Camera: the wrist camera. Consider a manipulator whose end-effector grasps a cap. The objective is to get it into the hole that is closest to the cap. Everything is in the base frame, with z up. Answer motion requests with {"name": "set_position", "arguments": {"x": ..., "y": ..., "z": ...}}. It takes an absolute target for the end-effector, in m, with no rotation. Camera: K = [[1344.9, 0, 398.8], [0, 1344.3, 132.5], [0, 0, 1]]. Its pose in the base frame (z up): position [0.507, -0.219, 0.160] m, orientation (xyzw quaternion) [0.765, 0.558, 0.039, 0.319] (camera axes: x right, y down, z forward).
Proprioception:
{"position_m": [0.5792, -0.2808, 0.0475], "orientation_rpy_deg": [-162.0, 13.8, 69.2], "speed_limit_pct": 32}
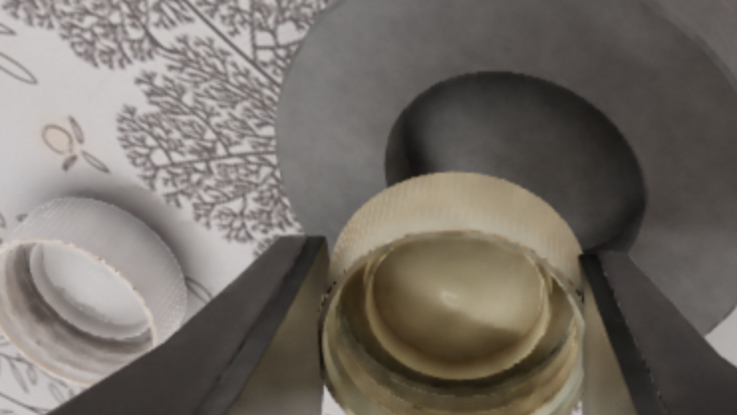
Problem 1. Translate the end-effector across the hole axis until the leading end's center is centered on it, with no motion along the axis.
{"name": "set_position", "arguments": {"x": 0.5757, "y": -0.2761, "z": 0.0475}}

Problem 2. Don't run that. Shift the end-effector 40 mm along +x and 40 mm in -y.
{"name": "set_position", "arguments": {"x": 0.6192, "y": -0.3208, "z": 0.0475}}
